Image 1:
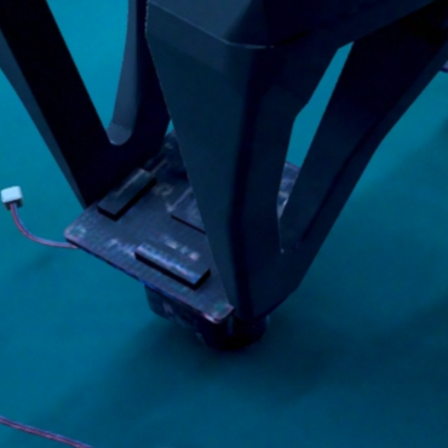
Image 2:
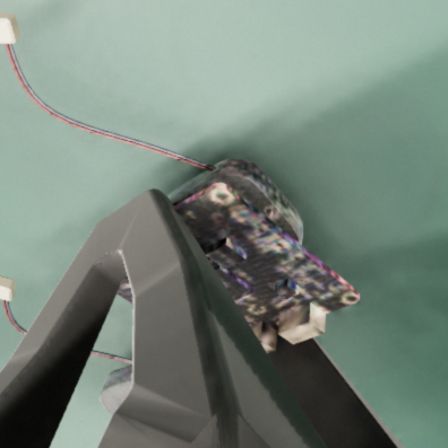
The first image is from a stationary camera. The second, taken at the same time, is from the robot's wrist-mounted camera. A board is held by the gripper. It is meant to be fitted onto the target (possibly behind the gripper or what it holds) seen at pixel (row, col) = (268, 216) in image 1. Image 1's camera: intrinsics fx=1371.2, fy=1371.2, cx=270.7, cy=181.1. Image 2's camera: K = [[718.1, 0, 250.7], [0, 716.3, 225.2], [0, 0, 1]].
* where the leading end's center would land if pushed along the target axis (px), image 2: [229, 235]
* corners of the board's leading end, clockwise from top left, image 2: [76, 259], [221, 176], [362, 291], [216, 347]
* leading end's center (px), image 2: [218, 275]
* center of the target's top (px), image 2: [230, 234]
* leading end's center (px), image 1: [204, 217]
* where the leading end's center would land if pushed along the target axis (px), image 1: [215, 269]

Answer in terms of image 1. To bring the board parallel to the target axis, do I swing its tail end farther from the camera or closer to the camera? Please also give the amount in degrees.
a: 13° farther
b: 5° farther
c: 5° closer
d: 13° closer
a

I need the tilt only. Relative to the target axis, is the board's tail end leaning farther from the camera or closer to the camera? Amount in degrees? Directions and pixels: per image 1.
closer, 13°
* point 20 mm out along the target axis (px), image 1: [196, 181]
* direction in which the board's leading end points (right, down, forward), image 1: [0.08, 0.70, 0.71]

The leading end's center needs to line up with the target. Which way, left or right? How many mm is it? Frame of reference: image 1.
right, 0.2 mm
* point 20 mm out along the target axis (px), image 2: [212, 302]

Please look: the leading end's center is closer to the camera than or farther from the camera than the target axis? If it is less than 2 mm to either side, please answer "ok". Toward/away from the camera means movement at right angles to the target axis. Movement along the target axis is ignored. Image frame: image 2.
ok
